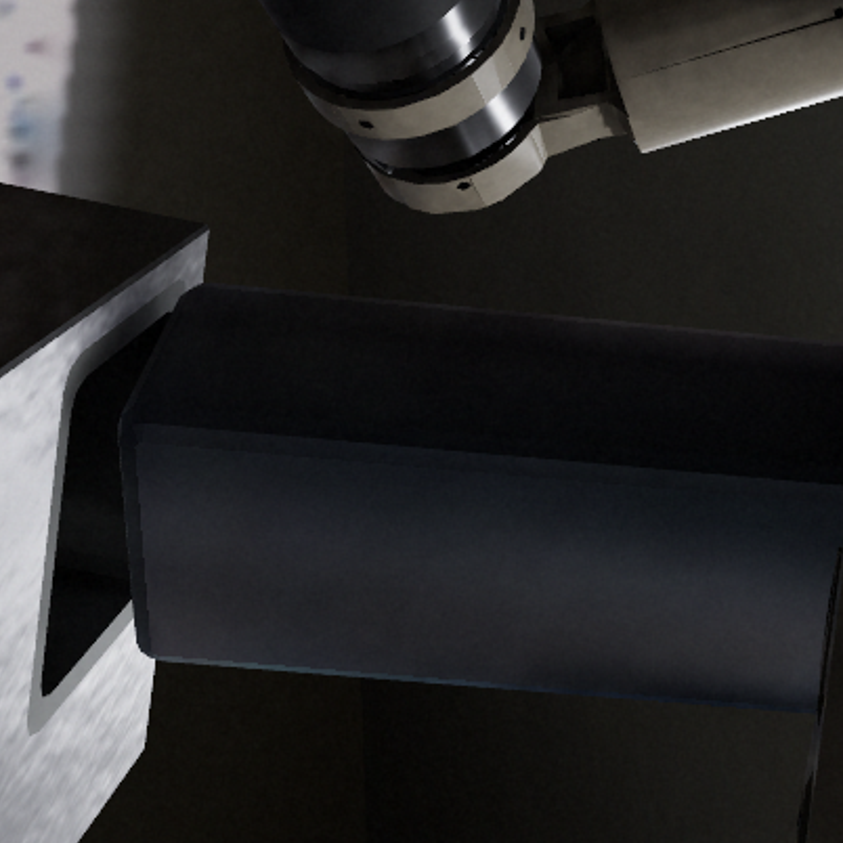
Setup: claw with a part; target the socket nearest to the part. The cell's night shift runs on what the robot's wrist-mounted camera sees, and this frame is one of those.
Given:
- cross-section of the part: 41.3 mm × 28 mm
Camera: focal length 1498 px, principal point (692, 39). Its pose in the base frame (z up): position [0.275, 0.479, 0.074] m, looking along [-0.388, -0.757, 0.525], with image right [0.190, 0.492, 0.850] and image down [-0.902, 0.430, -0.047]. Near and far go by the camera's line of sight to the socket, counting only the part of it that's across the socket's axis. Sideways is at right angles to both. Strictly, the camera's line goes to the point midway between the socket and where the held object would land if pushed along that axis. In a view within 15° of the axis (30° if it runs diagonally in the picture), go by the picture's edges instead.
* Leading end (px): (155, 466)
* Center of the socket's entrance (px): (111, 495)
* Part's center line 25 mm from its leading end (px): (352, 484)
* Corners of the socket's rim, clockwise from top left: (73, 386), (178, 303), (143, 585), (38, 708)
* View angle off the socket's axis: 70°
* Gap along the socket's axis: 5 mm
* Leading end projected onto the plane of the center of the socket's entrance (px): (118, 459)

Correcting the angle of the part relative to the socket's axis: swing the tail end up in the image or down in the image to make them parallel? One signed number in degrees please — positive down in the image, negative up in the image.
7

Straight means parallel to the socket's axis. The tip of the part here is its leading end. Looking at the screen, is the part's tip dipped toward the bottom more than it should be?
Yes

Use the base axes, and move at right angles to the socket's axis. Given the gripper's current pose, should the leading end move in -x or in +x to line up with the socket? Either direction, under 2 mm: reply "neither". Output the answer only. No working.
-x

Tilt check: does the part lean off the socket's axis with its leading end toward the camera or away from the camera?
Toward

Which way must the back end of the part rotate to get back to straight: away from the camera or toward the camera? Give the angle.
Toward the camera, 4°

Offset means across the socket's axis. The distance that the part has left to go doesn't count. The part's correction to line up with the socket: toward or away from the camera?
Away

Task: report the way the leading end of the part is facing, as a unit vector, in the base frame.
[-0.08, -0.49, -0.87]

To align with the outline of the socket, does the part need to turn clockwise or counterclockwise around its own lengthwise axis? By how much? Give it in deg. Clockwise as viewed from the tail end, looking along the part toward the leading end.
Clockwise, 18°
